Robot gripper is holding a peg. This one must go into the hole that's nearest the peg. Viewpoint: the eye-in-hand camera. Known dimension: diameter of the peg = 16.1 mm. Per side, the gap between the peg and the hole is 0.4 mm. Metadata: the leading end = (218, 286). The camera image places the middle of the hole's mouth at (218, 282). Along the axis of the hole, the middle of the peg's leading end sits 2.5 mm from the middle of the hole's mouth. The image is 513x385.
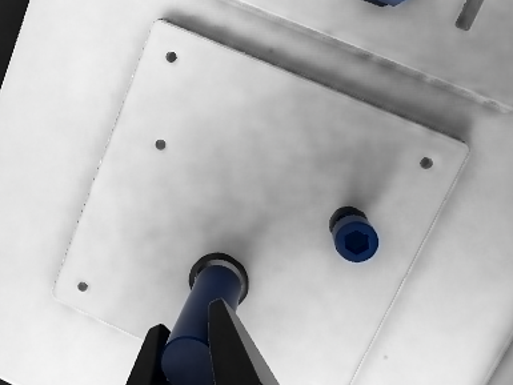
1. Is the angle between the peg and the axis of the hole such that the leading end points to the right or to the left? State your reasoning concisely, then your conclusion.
Leading end at (218, 286)
30 mm back along its center line: (203, 328)
If it were straight, that would be at (207, 326)
The difference has a component of 3.8 px to the left
At about 3.43 px/mm, that's 3.8 / 3.43 = 1.1 mm
Its rear end leans asin(1.1 / 30) = 2° that way, so its leading end points to the right
Final answer: right
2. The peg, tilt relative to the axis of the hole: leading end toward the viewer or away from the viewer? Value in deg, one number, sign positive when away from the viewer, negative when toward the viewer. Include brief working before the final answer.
Leading end at (218, 286)
30 mm back along its center line: (203, 328)
If it were straight, that would be at (207, 326)
The difference has a component of 3.7 px away from the viewer
At about 3.17 px/mm, that's 3.7 / 3.17 = 1.2 mm
Its rear end leans asin(1.2 / 30) = 2° that way, so its leading end points toward the viewer
Final answer: -2
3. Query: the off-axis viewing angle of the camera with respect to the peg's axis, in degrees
26°
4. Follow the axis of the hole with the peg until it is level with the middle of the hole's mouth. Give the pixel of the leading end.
(219, 283)
